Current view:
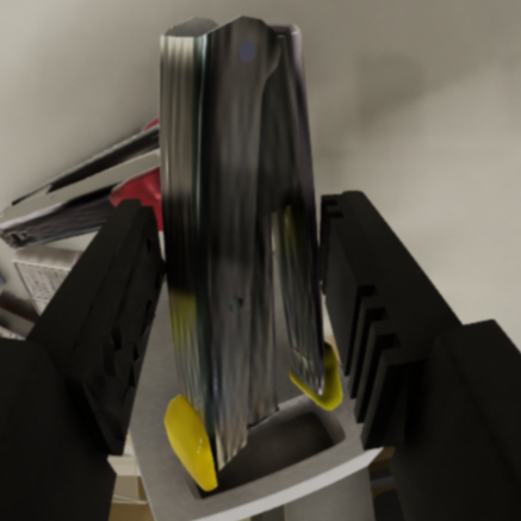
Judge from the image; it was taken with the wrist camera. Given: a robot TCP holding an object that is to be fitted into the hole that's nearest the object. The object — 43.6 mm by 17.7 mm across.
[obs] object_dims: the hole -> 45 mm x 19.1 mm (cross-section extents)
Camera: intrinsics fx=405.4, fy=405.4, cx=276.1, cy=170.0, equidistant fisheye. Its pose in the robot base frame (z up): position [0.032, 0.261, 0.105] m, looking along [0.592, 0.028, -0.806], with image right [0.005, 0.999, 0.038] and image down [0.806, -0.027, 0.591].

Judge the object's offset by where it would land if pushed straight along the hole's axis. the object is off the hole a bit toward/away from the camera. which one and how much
away, 2.5 mm

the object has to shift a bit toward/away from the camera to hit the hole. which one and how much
toward, 2.5 mm

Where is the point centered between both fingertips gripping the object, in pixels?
(243, 239)

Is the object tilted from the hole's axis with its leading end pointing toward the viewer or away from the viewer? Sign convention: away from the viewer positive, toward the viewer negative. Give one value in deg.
-13

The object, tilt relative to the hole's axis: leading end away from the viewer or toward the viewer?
Toward

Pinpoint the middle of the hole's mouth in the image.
(260, 444)

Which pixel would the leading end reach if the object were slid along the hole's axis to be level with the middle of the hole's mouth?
(260, 436)

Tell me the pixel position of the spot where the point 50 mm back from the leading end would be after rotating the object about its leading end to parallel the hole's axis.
(245, 328)

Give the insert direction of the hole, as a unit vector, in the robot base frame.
[1.00, 0.00, 0.00]

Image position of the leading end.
(258, 426)

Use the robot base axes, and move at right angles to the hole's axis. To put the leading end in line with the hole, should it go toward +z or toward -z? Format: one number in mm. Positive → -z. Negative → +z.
-2.5

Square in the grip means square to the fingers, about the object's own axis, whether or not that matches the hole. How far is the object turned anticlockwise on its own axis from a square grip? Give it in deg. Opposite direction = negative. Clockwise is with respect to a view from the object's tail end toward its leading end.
33

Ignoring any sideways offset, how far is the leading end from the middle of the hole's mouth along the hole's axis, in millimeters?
9.9 mm

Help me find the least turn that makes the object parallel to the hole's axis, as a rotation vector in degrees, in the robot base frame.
[0, 13, 0]

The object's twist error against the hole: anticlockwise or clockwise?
The twist error is anticlockwise.

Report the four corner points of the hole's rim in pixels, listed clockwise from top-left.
(171, 440), (319, 387), (350, 440), (193, 501)

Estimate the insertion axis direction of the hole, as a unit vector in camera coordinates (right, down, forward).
[0.01, 0.81, 0.59]

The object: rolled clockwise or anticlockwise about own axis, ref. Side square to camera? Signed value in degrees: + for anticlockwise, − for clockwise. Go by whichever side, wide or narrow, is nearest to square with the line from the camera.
32
